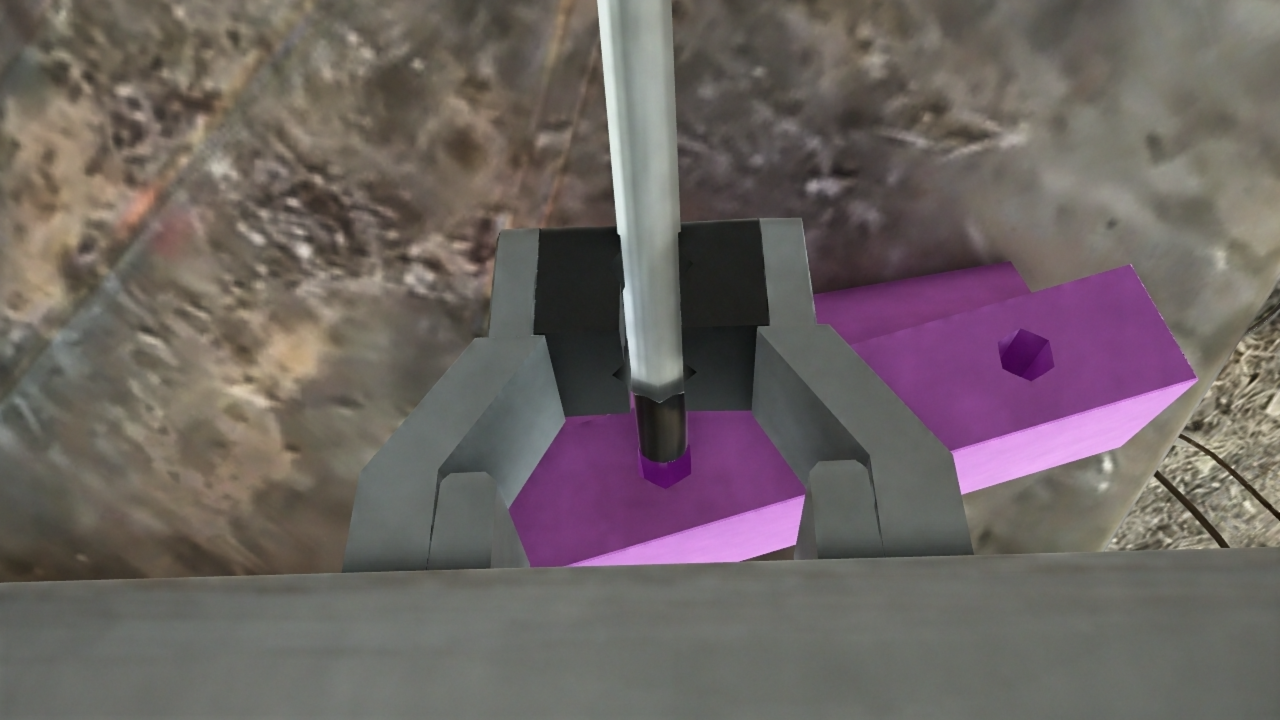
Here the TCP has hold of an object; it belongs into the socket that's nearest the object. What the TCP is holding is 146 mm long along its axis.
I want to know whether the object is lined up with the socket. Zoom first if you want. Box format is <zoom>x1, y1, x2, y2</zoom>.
<zoom>490, 270, 870, 650</zoom>
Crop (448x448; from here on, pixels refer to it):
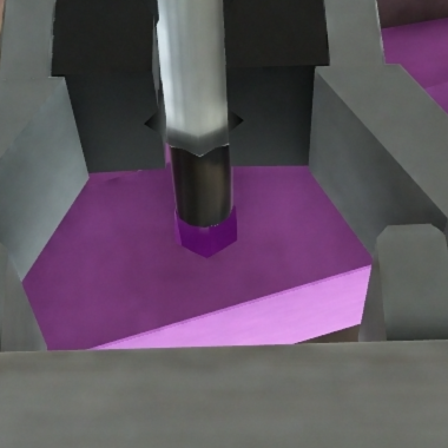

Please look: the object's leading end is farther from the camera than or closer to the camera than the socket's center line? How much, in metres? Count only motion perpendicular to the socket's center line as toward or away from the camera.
0.008 m closer

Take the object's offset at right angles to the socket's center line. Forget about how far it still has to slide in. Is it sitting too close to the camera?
Yes

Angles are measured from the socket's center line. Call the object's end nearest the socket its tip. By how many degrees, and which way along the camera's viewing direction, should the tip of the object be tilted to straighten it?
26.7° away from the camera

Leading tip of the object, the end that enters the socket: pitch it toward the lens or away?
Away
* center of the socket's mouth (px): (205, 224)
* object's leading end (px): (204, 213)
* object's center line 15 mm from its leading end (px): (198, 116)
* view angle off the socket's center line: 18.7 deg
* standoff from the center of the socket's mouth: 0.027 m
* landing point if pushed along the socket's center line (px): (212, 275)
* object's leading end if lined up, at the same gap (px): (197, 154)
